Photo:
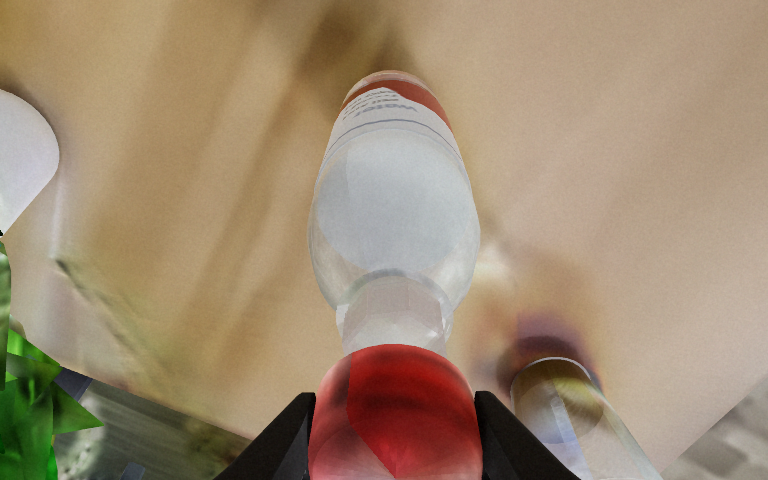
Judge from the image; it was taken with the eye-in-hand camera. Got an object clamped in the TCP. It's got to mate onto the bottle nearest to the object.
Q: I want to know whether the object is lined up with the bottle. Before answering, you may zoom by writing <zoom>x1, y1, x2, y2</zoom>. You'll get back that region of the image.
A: <zoom>170, 130, 520, 480</zoom>
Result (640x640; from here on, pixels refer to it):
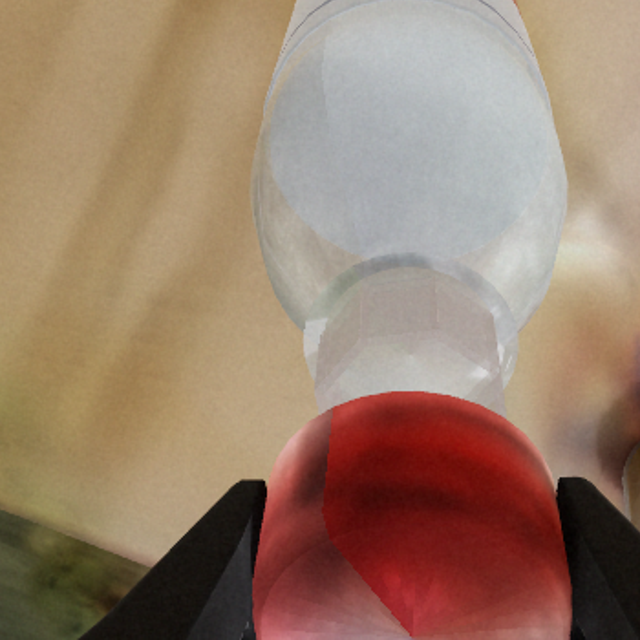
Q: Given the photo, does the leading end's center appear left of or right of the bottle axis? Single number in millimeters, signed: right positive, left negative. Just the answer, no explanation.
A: 0
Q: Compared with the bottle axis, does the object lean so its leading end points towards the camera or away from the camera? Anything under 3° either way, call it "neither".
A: neither
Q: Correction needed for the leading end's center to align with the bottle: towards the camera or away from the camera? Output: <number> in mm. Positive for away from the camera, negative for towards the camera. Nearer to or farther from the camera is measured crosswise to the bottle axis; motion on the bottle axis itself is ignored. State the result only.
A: 7
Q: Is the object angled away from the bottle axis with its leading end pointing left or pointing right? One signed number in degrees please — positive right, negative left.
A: 0
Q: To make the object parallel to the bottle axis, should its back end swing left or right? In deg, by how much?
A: 0°
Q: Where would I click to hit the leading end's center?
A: (411, 508)
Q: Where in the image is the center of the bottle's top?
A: (411, 410)
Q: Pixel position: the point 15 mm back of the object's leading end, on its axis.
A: (413, 619)
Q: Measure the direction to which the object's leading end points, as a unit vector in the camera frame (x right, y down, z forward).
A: [0.01, -0.46, 0.89]
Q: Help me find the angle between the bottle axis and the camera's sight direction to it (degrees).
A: 38°
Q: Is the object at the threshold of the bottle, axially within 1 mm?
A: No
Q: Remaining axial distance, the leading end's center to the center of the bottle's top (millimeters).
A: 26 mm
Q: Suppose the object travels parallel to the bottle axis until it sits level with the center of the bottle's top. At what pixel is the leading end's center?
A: (408, 368)
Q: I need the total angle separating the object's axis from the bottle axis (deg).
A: 0°
